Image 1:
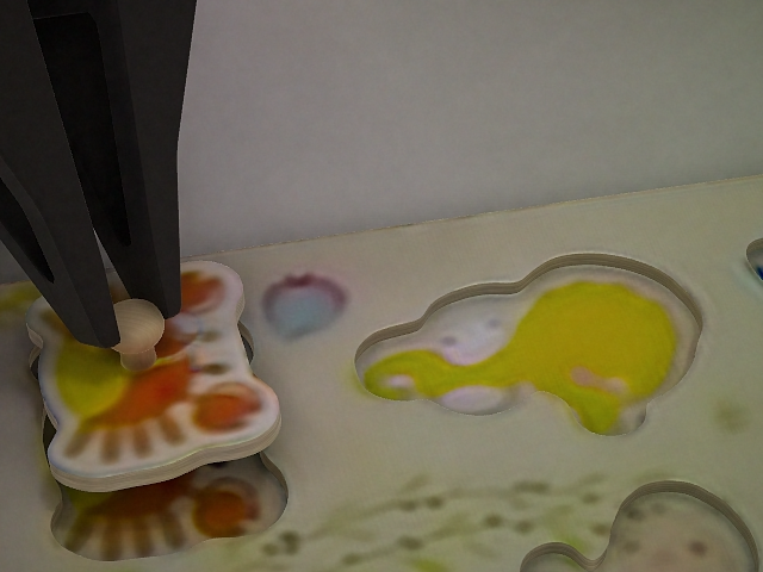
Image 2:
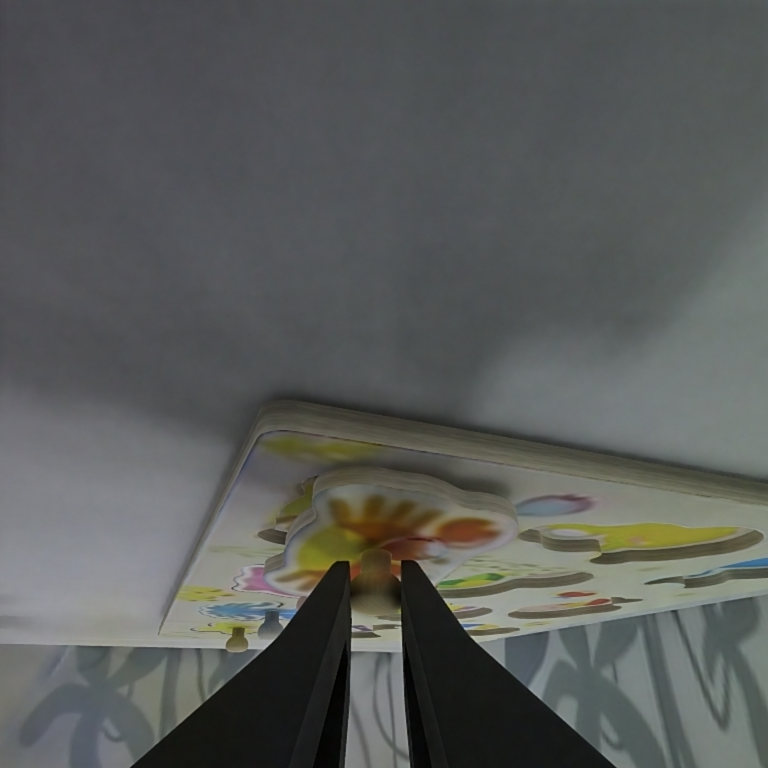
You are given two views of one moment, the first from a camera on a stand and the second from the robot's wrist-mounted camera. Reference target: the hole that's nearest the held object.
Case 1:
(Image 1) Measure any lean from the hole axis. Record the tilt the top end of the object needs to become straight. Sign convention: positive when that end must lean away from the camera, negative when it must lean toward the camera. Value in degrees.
-9°

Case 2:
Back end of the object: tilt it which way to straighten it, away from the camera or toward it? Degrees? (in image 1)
Toward the camera, 9°

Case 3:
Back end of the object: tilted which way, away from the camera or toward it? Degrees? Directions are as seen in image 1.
Away from the camera, 9°

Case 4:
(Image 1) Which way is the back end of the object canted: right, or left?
It's canted left.

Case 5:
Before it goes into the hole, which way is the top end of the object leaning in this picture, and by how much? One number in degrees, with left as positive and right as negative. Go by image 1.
6°

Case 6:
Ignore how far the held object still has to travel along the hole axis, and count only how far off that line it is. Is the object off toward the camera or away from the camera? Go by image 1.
away from the camera

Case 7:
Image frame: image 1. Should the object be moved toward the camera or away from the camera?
toward the camera
